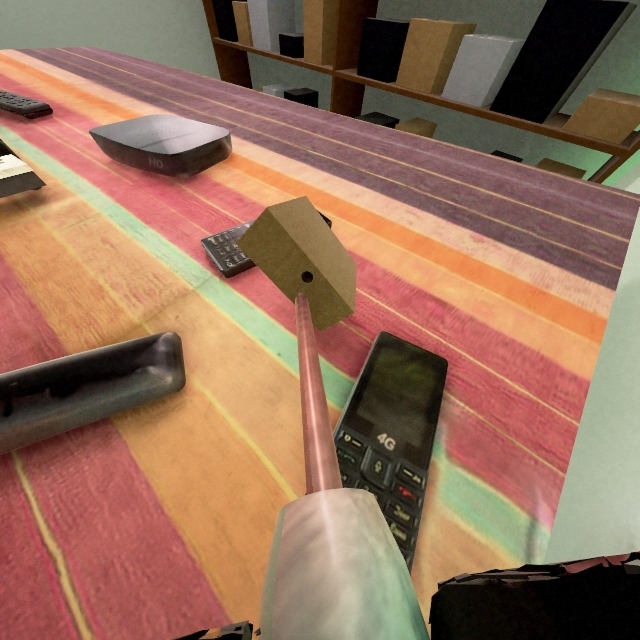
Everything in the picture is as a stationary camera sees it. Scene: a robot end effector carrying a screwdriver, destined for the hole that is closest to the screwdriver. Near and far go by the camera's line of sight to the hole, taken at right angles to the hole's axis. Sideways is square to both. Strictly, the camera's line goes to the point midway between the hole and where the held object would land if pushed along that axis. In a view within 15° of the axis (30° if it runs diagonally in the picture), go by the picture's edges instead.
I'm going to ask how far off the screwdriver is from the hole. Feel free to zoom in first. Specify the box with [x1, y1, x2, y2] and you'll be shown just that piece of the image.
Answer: [230, 250, 370, 390]
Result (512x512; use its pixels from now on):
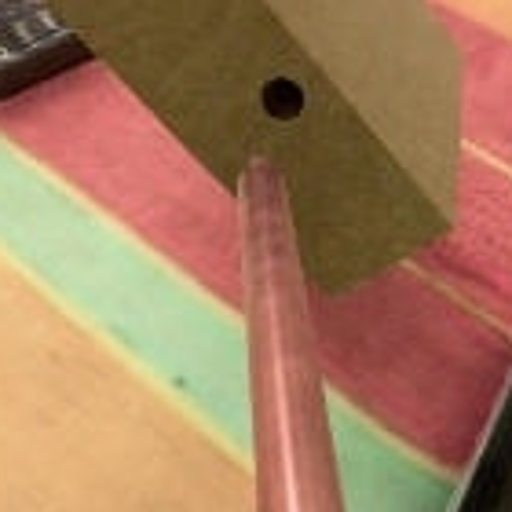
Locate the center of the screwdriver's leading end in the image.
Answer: [259, 165]
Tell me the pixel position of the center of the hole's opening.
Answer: [282, 99]
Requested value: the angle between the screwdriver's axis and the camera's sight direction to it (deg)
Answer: 25°
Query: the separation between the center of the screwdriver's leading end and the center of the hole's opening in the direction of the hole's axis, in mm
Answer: 20.5 mm
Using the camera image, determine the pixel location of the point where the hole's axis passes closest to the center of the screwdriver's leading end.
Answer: [233, 189]
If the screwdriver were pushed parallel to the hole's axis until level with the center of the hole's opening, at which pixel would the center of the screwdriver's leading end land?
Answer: [303, 78]
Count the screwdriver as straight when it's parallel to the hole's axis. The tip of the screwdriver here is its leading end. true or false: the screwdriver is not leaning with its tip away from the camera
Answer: false
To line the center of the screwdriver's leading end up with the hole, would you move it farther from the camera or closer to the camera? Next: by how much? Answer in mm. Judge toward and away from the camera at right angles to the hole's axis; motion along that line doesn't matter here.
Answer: farther, 3.4 mm
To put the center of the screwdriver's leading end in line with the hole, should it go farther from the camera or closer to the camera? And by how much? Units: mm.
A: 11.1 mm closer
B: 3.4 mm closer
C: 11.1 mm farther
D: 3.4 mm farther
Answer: D
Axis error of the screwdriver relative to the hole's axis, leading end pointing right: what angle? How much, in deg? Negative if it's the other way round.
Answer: -13
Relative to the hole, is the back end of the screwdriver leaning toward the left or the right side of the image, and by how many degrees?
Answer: Toward the right side, 13 degrees
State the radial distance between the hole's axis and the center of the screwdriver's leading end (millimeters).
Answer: 3.5 mm
